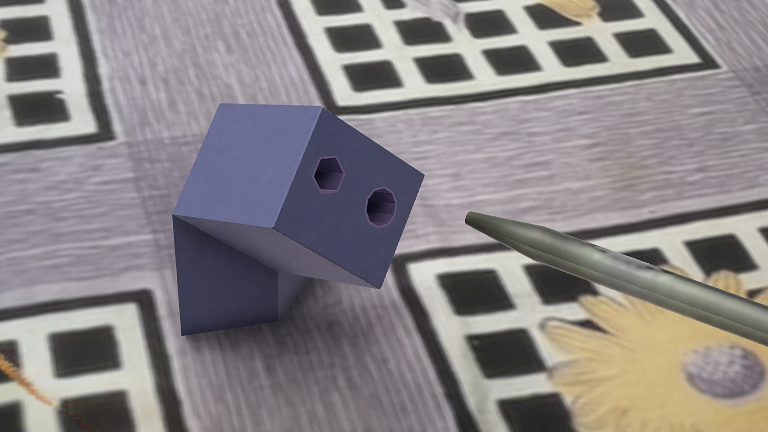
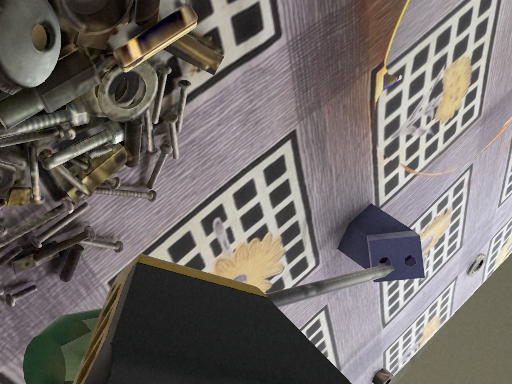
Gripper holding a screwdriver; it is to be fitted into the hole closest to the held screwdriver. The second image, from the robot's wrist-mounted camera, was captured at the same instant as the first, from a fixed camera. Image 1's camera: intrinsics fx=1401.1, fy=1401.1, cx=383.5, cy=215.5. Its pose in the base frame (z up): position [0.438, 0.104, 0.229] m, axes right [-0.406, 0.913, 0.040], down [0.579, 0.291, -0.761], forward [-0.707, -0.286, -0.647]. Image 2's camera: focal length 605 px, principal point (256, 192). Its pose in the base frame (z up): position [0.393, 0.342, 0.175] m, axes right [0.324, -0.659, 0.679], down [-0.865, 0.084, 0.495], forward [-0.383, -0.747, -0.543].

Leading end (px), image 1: (467, 217)
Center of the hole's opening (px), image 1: (381, 207)
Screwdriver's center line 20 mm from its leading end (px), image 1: (565, 254)
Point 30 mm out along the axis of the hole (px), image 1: (488, 219)
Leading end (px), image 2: (392, 268)
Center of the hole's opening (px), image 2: (384, 263)
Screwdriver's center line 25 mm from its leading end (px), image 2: (375, 272)
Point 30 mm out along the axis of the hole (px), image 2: (388, 271)
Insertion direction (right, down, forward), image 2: [0.14, -0.03, 0.99]
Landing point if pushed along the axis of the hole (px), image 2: (388, 261)
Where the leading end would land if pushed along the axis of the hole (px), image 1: (371, 207)

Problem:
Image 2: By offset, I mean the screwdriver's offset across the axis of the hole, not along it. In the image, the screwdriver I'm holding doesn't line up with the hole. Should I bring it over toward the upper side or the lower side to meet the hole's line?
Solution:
lower

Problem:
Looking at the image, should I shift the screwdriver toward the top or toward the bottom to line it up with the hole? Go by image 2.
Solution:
Shift it toward the bottom of the image.

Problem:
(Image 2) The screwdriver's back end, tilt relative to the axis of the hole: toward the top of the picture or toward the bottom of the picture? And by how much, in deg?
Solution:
2° up

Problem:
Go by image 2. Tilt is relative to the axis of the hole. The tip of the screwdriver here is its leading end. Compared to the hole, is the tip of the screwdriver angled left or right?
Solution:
Right.
